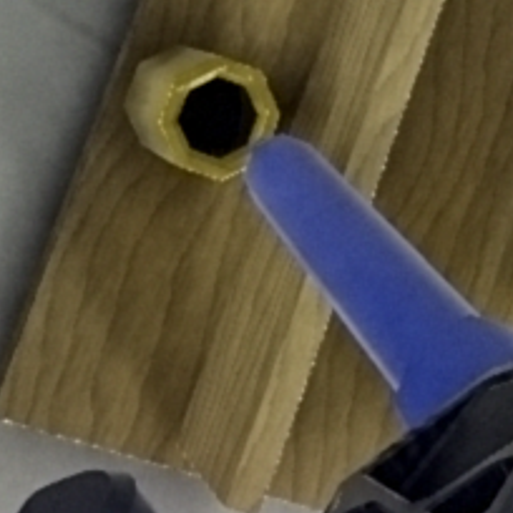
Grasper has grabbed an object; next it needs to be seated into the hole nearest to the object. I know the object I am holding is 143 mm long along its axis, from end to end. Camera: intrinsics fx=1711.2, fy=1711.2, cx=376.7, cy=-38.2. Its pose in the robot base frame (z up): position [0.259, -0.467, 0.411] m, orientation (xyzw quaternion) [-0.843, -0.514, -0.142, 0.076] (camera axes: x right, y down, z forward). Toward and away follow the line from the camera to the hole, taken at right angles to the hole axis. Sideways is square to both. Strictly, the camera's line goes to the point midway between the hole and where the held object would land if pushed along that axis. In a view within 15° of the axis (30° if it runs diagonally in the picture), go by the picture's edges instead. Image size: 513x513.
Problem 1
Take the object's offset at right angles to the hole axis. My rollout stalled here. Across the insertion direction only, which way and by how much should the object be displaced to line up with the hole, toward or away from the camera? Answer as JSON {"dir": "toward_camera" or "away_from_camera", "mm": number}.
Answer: {"dir": "toward_camera", "mm": 6.7}
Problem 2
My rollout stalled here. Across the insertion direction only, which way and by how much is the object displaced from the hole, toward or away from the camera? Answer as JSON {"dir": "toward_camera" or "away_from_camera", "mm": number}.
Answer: {"dir": "away_from_camera", "mm": 6.7}
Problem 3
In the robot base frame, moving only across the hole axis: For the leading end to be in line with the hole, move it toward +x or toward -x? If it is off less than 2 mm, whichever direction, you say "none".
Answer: -x
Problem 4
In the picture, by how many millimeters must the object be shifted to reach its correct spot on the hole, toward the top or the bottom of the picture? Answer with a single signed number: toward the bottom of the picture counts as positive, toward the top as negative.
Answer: -1.4 mm
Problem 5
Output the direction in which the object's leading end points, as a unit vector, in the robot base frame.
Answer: [-0.06, 0.10, -0.99]
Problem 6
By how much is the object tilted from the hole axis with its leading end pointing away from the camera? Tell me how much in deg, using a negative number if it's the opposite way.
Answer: 1
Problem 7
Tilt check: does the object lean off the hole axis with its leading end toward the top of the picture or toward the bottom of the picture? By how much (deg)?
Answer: Up, 7°
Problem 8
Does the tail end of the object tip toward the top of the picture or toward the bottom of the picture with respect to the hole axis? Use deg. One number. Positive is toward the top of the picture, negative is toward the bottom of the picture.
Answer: -7
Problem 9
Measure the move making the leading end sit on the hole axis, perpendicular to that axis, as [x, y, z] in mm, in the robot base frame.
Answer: [-6.2, -2.9, 0.0]
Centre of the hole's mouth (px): [219, 118]
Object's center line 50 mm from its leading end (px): [343, 243]
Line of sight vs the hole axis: 15°
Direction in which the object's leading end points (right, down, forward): [-0.26, -0.12, 0.96]
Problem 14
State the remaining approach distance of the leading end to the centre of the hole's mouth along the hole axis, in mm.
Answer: Hard to tell when looking along the axis: probably 0 to 17 mm. A look from the side would help.
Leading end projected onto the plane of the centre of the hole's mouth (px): [255, 145]
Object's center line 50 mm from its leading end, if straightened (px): [368, 199]
